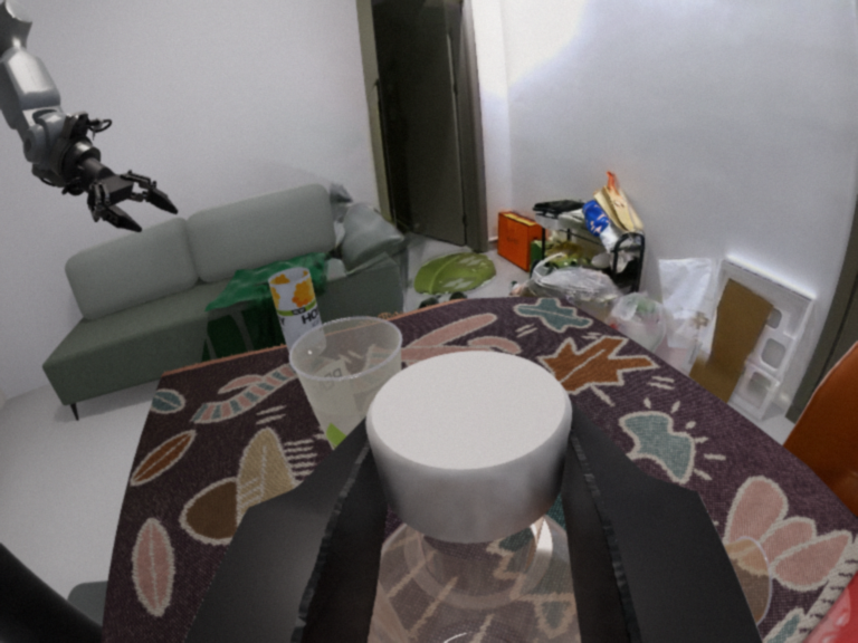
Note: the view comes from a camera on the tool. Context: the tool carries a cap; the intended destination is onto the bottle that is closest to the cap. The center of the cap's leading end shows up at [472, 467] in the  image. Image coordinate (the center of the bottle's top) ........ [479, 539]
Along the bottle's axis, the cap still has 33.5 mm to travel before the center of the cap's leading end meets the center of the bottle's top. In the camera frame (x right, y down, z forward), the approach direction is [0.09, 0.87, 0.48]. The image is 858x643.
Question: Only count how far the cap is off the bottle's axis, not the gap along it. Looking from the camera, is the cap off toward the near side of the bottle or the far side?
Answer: Near side
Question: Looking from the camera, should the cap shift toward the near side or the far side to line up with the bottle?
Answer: Far side
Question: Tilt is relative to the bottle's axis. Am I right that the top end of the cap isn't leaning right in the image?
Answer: Yes
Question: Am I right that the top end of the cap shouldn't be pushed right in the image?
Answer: No
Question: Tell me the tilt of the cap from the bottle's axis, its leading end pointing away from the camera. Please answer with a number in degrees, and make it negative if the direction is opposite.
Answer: -4
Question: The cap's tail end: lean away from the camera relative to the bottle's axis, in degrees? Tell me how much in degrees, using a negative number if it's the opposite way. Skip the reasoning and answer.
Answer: 4
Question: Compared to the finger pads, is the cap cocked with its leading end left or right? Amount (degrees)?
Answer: 1 degree left
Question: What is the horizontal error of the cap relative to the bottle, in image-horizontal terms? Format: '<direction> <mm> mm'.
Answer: left 1.4 mm
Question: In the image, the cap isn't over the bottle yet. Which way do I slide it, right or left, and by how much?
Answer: Right, 1.4 mm
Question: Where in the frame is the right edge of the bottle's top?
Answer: [553, 535]
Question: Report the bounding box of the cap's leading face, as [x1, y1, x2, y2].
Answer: [382, 412, 563, 542]
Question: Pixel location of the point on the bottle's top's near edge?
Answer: [478, 607]
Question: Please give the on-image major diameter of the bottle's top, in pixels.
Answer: 150
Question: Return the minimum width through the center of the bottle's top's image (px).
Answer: 124
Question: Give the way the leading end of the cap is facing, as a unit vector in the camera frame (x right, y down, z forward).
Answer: [0.11, 0.90, 0.42]
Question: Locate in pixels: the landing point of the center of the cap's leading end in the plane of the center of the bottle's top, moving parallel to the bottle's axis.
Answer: [473, 552]
